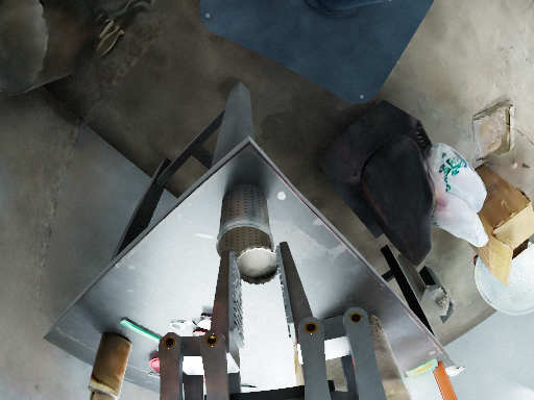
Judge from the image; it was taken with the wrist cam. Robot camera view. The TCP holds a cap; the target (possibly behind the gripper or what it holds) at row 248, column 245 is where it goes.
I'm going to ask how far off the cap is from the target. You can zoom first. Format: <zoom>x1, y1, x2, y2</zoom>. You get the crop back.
<zoom>190, 180, 320, 310</zoom>
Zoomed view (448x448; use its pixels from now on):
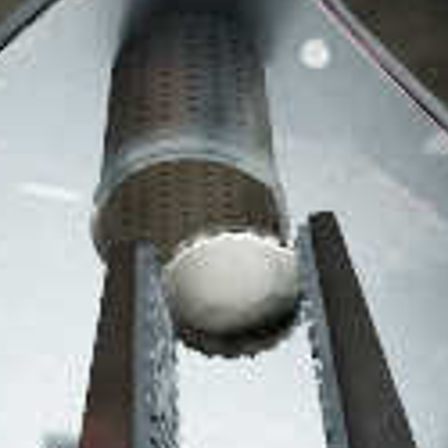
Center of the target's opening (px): [189, 233]
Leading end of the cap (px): [232, 278]
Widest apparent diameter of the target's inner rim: 194 px
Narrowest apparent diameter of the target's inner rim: 140 px
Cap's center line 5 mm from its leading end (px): [233, 296]
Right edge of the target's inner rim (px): [287, 229]
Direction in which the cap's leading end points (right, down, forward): [-0.07, -0.42, 0.90]
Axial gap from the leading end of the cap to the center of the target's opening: 10.8 mm
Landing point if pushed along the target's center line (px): [229, 237]

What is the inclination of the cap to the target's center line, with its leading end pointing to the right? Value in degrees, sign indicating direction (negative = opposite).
0

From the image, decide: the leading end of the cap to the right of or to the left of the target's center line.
Right

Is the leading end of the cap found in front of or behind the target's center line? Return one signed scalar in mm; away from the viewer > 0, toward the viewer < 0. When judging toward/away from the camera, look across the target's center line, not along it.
+1.4

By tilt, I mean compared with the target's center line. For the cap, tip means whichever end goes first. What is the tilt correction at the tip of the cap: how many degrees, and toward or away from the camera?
8° toward the camera

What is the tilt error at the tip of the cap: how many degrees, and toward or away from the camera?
8° away from the camera
